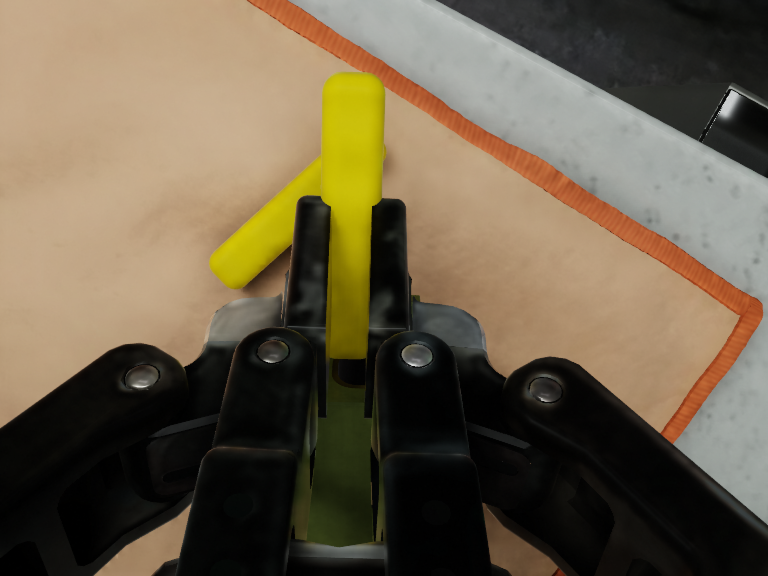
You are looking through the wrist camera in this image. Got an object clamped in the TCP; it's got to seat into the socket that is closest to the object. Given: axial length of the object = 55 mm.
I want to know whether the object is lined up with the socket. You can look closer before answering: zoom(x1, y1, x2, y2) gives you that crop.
zoom(200, 150, 470, 420)
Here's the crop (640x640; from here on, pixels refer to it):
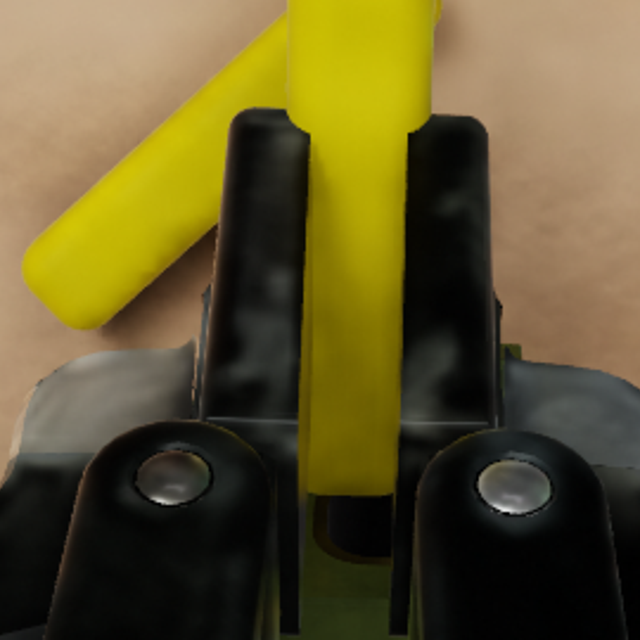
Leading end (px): (349, 486)
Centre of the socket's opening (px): (400, 519)
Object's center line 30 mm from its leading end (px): (358, 139)
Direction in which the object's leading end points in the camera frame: [-0.04, 0.95, 0.32]

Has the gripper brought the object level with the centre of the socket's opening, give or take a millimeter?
Yes
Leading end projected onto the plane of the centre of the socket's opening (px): (349, 490)

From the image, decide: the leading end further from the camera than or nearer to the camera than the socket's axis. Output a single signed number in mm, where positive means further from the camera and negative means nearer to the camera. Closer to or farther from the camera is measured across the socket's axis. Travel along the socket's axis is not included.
4.1

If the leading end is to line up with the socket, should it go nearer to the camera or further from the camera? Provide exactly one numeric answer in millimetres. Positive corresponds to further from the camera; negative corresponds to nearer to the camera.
-4.1

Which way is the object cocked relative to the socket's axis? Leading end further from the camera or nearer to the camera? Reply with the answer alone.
Nearer

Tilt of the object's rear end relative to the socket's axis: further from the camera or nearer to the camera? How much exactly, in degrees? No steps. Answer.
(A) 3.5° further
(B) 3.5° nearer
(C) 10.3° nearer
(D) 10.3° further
D

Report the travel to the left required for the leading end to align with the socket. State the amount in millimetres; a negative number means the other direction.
-4.3
